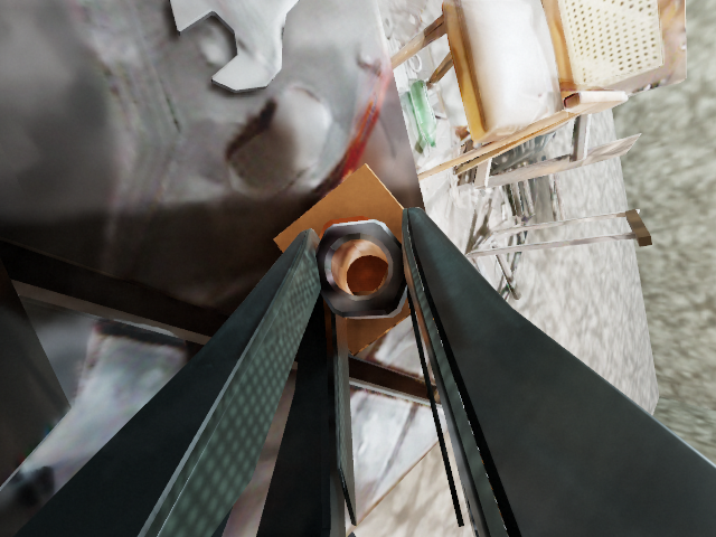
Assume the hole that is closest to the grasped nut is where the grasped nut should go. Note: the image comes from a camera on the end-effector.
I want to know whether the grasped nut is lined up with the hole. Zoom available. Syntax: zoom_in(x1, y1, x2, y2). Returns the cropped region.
zoom_in(270, 150, 530, 410)
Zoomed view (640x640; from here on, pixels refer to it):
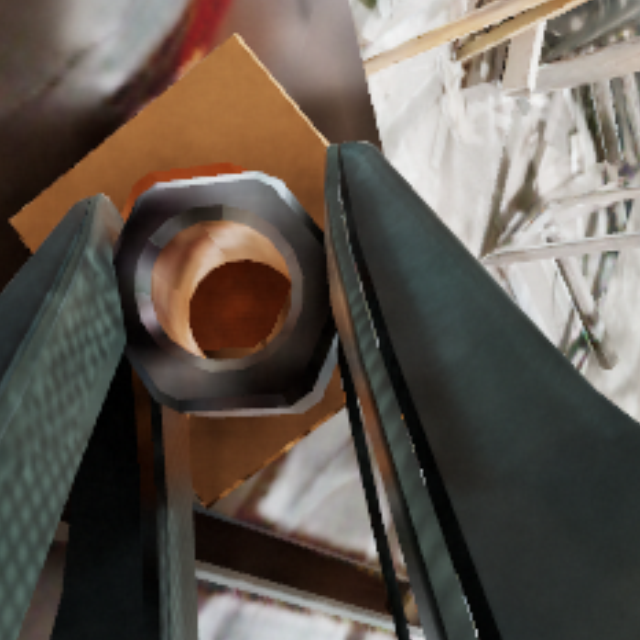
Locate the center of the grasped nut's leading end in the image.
[247, 318]
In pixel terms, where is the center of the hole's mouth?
[200, 256]
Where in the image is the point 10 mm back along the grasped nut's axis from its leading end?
[229, 298]
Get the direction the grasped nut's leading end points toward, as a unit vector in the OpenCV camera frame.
[0.21, 0.22, 0.95]
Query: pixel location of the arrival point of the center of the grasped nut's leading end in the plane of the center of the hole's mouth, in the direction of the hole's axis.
[256, 321]
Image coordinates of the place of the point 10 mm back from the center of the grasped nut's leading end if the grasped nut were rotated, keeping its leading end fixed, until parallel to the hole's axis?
[231, 312]
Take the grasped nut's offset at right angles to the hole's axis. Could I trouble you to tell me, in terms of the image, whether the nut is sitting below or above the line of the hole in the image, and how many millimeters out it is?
Below, 8.0 mm
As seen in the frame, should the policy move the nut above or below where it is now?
Above
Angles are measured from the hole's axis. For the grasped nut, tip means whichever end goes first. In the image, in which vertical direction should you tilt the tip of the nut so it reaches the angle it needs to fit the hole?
Up
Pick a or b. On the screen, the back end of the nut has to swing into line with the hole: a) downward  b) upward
a
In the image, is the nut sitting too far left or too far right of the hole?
Right
